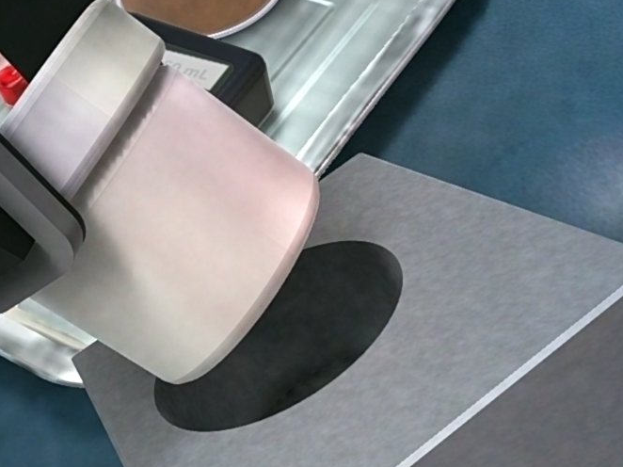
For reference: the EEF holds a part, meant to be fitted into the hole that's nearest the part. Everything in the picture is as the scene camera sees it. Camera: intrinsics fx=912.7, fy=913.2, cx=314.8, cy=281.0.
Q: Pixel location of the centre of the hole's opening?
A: (274, 327)
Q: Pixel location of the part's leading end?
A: (246, 279)
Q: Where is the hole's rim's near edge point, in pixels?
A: (316, 392)
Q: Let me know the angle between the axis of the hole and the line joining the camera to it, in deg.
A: 62 degrees
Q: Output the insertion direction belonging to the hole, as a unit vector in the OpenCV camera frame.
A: [0.46, 0.76, 0.46]
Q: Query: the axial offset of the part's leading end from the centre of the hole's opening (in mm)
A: 10.2 mm
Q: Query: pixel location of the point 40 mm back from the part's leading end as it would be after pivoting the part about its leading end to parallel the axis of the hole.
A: (128, 96)
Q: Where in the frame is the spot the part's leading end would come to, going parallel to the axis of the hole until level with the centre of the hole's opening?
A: (272, 320)
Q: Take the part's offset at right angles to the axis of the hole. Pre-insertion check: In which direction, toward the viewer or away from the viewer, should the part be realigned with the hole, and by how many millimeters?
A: Toward the viewer, 3.0 mm
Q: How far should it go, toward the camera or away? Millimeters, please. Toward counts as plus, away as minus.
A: +3.0 mm
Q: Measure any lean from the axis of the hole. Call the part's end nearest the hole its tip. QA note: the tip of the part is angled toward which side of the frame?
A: Right
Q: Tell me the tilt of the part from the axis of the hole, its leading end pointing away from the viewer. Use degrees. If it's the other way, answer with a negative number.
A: -9
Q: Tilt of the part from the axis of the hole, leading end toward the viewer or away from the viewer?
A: toward
